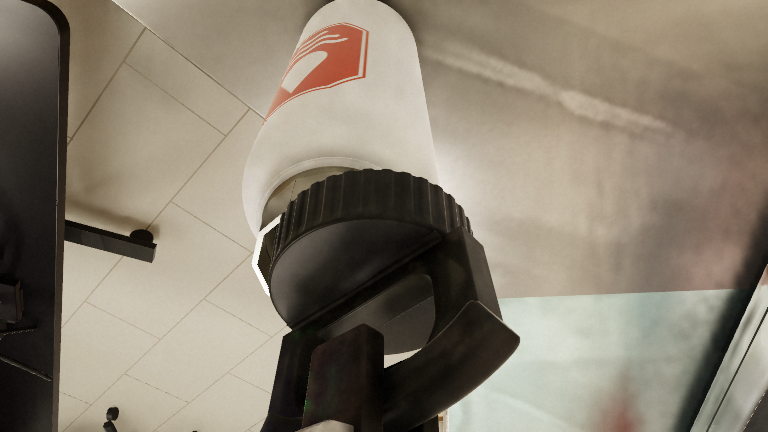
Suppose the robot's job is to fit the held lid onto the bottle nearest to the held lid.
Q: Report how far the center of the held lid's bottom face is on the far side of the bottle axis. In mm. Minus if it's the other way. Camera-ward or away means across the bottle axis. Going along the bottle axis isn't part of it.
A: -17.3
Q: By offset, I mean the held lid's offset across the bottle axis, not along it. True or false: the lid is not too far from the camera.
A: True
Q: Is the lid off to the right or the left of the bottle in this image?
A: The right
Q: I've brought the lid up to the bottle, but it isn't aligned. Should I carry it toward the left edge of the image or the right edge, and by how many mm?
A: The left edge, 14.6 mm
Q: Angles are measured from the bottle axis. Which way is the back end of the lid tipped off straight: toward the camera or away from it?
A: The back end is tipped away from the camera.
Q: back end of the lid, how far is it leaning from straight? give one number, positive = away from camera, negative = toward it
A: +4.2°
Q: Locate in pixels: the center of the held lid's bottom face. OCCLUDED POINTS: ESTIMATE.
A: (375, 247)
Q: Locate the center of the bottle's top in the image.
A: (334, 267)
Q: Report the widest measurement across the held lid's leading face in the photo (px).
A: 197 px
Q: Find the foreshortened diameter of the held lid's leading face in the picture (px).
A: 142 px
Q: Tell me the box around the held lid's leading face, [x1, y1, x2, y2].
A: [276, 166, 472, 309]
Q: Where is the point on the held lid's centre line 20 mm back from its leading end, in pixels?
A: (374, 291)
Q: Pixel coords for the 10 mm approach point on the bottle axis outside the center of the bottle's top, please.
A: (331, 285)
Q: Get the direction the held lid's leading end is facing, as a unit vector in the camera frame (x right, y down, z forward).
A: [-0.01, -0.65, 0.76]
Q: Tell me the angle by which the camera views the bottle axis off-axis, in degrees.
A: 42.9°
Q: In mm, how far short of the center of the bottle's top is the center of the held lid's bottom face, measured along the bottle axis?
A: 7.0 mm
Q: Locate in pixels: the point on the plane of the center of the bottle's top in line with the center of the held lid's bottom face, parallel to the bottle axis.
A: (375, 234)
